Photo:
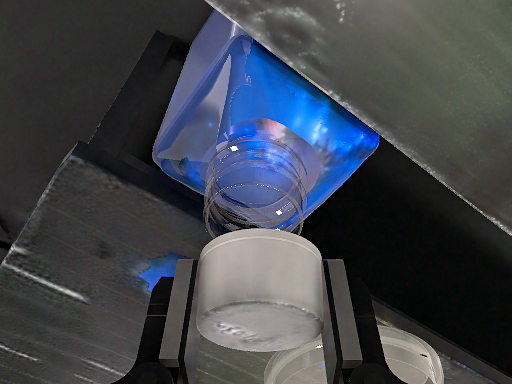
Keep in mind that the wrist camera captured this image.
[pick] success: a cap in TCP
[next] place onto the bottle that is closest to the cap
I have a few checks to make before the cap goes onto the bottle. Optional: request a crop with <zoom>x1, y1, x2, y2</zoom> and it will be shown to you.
<zoom>160, 114, 430, 384</zoom>
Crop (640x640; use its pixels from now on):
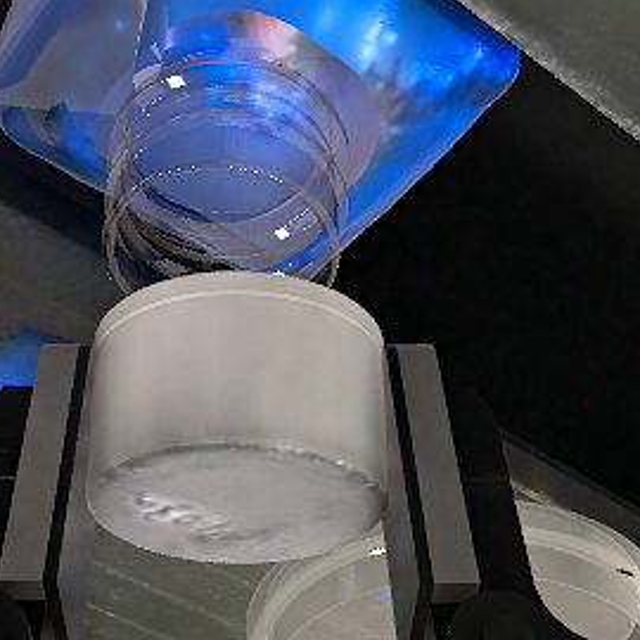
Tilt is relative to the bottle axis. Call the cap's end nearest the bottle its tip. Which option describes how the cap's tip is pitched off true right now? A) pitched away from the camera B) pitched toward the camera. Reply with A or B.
B
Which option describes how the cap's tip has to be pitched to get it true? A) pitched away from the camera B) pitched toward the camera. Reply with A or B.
A
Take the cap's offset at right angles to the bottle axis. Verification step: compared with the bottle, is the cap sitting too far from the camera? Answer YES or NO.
YES
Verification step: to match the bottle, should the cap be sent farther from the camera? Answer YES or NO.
NO
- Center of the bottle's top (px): (220, 258)
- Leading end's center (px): (238, 351)
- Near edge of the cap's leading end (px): (243, 269)
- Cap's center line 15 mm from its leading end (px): (236, 450)
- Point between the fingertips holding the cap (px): (238, 416)
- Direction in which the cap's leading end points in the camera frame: [0.02, -0.78, 0.63]
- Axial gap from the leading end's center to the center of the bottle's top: 8.8 mm
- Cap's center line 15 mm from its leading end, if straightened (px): (236, 434)
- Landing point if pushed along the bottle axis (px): (239, 308)
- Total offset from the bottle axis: 10.1 mm
